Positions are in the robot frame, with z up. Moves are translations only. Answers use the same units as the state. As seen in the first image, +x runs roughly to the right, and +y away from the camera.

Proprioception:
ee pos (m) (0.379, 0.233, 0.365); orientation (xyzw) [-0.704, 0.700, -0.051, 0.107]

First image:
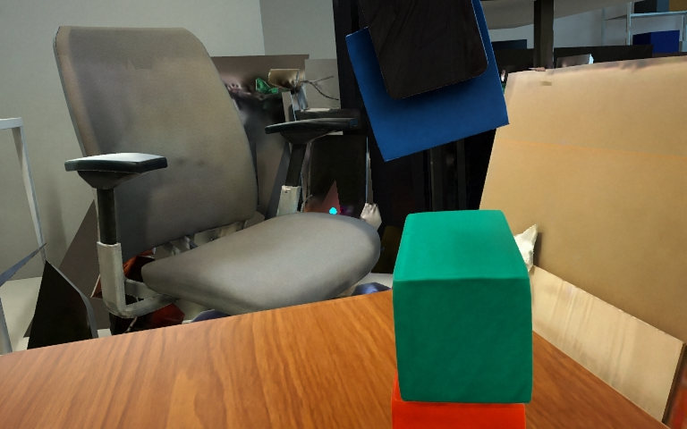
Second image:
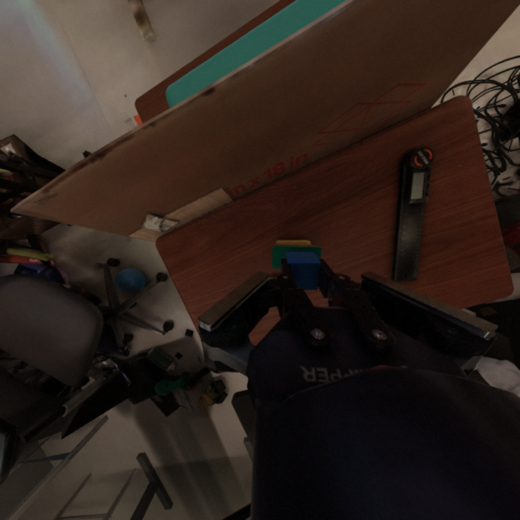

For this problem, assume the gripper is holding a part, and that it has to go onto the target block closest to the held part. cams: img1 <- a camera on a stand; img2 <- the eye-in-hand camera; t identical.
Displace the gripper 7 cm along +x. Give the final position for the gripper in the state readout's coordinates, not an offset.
(0.449, 0.233, 0.365)
